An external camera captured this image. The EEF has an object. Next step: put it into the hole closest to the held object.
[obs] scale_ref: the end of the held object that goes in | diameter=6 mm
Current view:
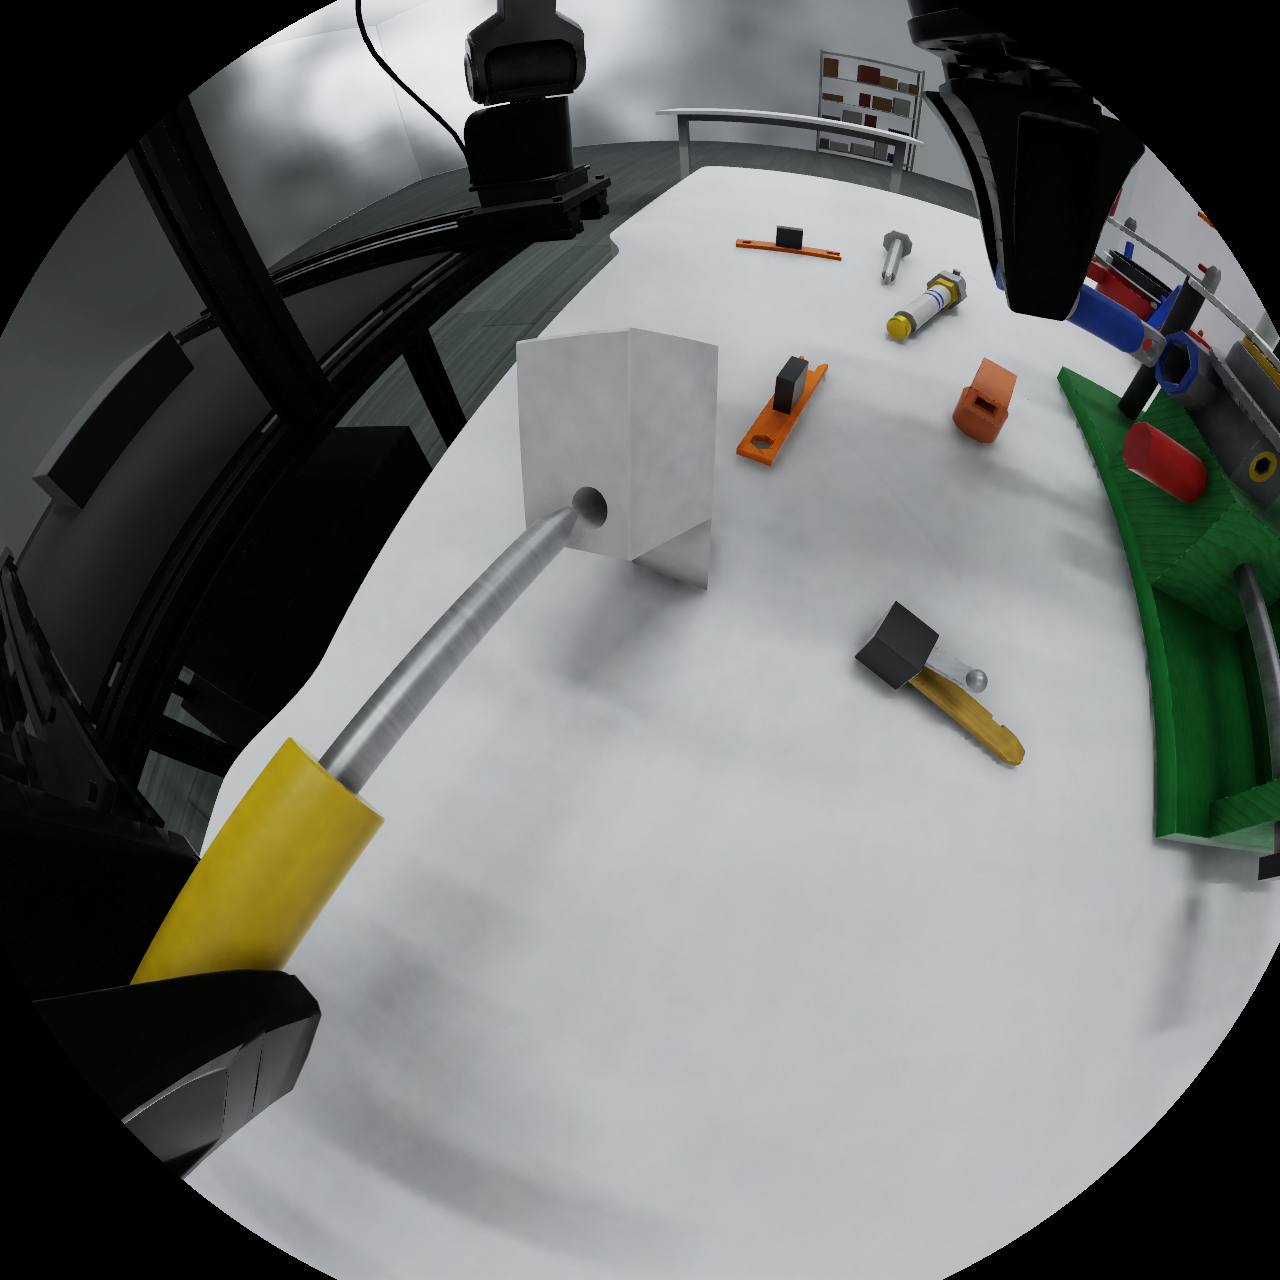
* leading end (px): (571, 512)
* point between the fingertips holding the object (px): (224, 974)
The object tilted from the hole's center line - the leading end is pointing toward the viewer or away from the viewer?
toward
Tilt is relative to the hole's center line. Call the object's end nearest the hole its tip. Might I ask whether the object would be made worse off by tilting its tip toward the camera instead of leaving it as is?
Yes
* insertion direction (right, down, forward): [0.52, -0.42, 0.74]
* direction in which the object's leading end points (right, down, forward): [0.47, -0.71, 0.53]
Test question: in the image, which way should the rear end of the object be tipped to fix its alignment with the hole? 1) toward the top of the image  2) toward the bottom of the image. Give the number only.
1
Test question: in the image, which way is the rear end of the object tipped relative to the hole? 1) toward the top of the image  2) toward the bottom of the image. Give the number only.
2
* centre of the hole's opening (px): (589, 508)
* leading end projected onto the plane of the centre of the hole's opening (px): (596, 503)
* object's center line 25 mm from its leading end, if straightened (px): (444, 562)
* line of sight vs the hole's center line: 40 degrees
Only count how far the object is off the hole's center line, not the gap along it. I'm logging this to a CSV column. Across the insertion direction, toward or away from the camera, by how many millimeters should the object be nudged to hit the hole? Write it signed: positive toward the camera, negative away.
-1.8
